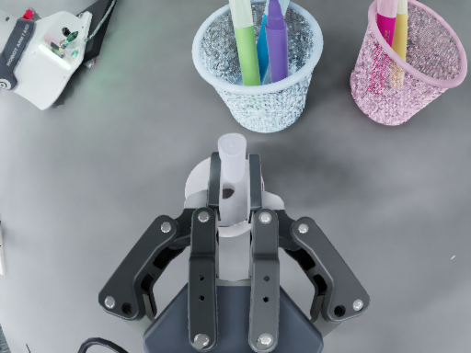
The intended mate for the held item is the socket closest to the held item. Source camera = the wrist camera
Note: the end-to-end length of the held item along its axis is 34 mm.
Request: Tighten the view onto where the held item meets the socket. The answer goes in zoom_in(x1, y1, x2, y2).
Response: zoom_in(180, 100, 280, 200)
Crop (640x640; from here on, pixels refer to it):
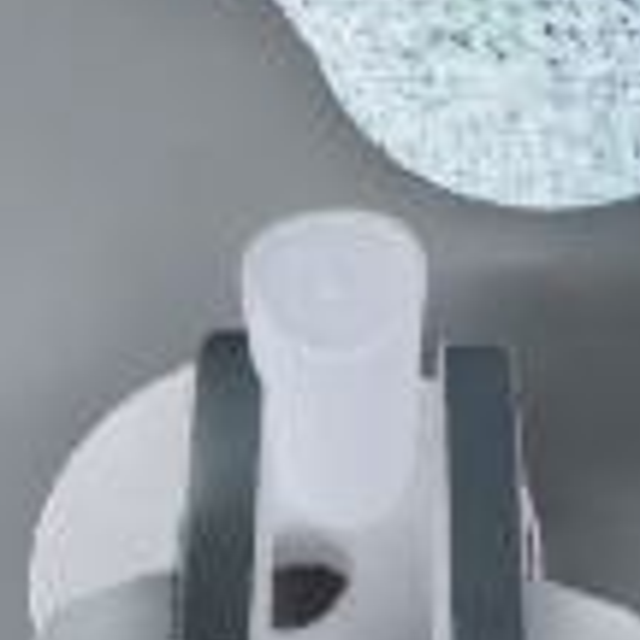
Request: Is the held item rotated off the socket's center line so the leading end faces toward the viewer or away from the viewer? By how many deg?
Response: Away, 1.3 deg
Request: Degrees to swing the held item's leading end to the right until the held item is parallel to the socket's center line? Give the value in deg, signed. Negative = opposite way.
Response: 1.6
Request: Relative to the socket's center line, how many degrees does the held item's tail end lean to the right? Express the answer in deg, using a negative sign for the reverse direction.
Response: 1.6
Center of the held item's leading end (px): (341, 460)
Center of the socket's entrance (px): (282, 558)
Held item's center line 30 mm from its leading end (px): (335, 303)
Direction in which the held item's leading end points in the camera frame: [0.01, 0.43, 0.90]
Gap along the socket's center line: 20.7 mm
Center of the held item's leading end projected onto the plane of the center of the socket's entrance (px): (349, 542)
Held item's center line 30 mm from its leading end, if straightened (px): (324, 298)
